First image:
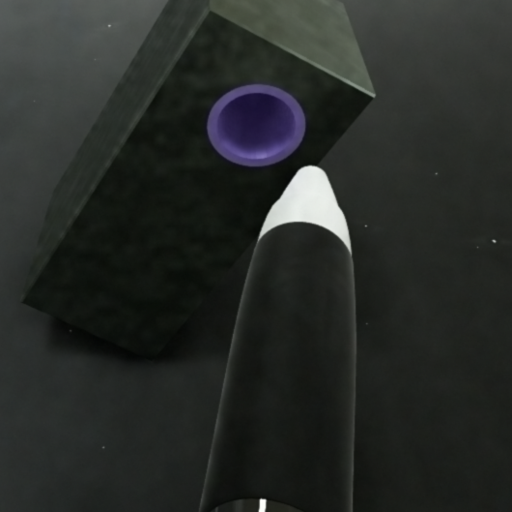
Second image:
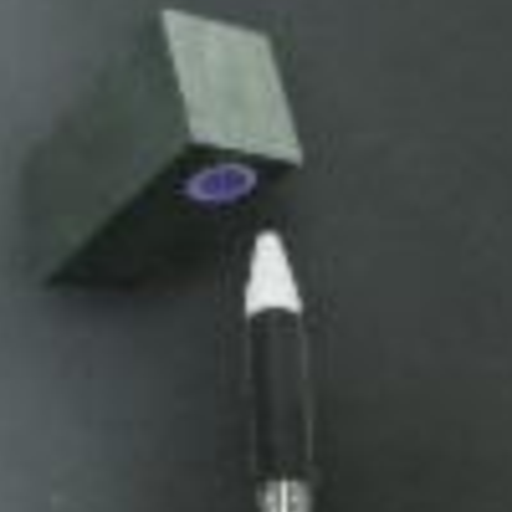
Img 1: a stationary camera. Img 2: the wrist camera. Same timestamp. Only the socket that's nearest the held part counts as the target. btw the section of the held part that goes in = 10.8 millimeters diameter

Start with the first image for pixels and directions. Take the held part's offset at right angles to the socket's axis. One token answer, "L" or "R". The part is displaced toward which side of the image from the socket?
R
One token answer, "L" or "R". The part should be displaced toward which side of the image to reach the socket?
L
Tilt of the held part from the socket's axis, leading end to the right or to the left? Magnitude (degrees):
Right, 8 degrees
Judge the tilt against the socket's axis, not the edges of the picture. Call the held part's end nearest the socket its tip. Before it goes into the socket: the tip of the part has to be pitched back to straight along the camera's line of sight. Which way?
Toward the lens
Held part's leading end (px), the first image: (311, 178)
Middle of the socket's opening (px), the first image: (255, 126)
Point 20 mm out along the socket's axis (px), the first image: (262, 211)
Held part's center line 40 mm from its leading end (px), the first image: (286, 409)
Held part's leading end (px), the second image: (267, 237)
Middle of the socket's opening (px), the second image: (221, 183)
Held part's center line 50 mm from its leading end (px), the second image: (283, 470)
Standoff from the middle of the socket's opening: 14.4 mm
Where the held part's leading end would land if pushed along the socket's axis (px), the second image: (252, 177)
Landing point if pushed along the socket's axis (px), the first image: (300, 120)
